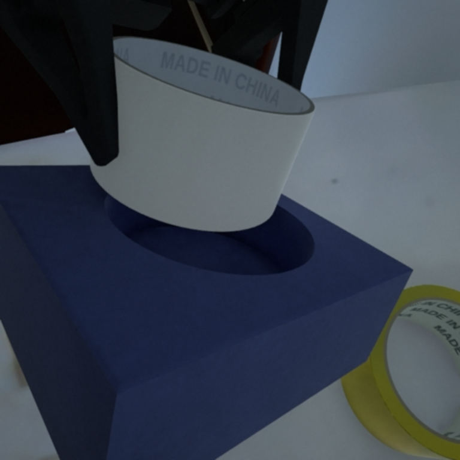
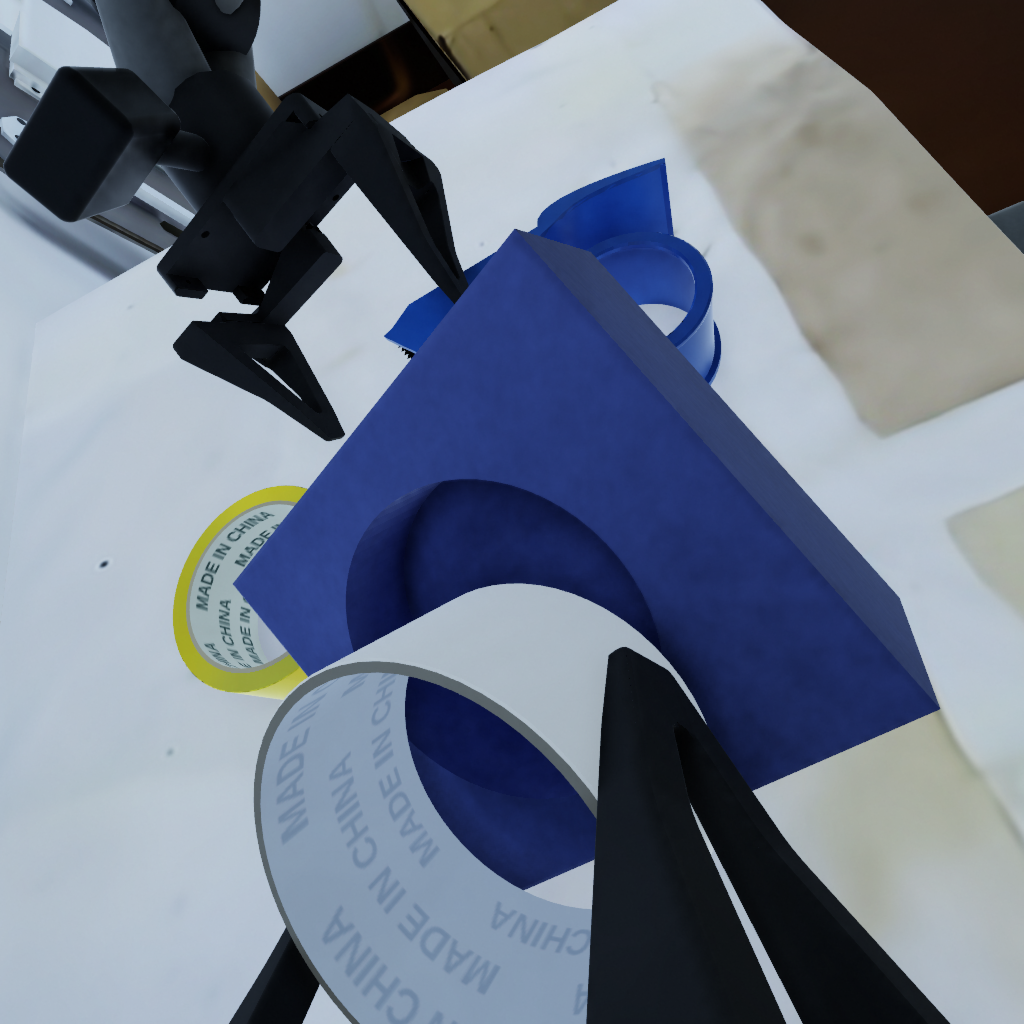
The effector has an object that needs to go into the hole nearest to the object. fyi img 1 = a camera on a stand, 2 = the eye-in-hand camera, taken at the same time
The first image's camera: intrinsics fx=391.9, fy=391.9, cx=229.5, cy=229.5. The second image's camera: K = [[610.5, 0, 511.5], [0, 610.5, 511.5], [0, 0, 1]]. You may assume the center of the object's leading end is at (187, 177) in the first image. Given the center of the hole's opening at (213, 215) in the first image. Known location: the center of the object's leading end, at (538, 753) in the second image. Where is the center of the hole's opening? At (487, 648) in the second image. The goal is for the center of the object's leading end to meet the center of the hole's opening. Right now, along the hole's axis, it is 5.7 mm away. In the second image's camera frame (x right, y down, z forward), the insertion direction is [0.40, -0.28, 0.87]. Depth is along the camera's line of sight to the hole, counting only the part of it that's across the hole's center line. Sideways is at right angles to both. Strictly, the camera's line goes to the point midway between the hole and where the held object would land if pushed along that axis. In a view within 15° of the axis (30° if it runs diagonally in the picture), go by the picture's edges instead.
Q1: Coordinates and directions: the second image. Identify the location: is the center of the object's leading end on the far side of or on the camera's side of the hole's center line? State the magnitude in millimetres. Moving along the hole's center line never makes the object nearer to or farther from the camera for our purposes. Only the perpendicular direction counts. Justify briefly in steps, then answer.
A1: The second image: leading end at (538, 753), hole at (487, 648)
The first image: leading end at (187, 177), hole at (213, 215)
Let g be the gap along the axis, d the offset away from the second image's camera, and s the offset to the right in the second image
s ≈ 23.8 mm
In the second image it looks 8.9 mm out along the axis: 0.64 g + 0.77 d - 0.1 s = 8.9
In the first image it looks 13.5 mm out along the axis: 0.92 g + 0.34 d + 0.21 s = 13.5
Solving: g = 5.5 mm, d = 10.1 mm
=> 10.1 mm to the far side
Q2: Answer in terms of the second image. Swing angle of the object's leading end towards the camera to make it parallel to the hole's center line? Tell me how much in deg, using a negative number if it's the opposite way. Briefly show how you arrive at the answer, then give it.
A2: If it were straight, the object would be seen about 44° from end-on
It's seen about 40° from end-on
Its tail end leans 44 - 40 = 4° towards the camera, so its leading end points away from the camera
=> 4
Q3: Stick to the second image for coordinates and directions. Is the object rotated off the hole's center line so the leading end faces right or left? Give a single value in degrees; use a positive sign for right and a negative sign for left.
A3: 6
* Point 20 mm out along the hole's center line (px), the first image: (225, 167)
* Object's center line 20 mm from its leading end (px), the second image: (496, 804)
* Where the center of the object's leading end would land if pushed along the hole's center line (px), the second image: (547, 738)
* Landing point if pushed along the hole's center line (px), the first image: (185, 189)
